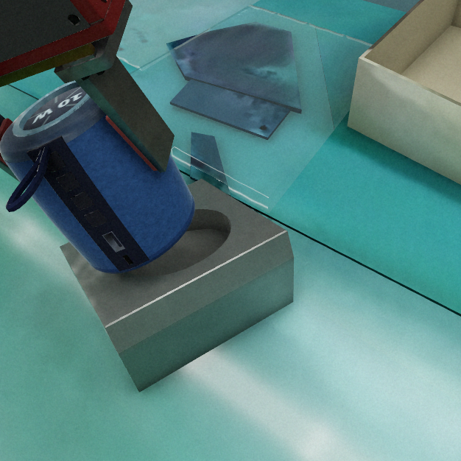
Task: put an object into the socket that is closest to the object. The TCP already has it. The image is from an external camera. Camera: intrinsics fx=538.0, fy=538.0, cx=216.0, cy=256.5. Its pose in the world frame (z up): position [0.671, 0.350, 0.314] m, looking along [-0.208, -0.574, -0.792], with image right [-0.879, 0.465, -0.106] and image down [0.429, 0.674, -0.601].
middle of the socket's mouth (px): [174, 240]
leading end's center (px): [141, 229]
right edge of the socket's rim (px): [229, 218]
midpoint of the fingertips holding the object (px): [103, 167]
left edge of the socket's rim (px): [117, 262]
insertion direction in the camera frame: [0.27, 0.81, 0.52]
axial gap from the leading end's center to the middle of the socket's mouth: 19.7 mm
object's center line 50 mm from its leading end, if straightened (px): [110, 154]
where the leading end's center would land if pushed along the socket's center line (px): [152, 255]
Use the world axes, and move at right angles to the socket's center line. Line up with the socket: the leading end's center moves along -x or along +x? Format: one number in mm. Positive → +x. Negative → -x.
-17.5
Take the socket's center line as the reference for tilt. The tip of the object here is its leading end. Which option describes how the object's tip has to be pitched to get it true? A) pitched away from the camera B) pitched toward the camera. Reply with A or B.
B
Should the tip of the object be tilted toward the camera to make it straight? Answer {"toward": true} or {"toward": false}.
{"toward": true}
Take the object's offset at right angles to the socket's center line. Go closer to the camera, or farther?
Farther.
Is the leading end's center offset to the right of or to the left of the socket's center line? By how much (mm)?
left, 16.4 mm
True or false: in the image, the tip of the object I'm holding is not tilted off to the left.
True
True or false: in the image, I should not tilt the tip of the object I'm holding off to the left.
False
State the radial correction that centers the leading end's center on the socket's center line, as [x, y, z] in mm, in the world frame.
[-17.5, -5.8, -2.4]
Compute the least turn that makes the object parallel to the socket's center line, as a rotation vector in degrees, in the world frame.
[4, -11, -4]
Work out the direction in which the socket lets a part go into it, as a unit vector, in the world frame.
[0.00, 0.38, -0.93]
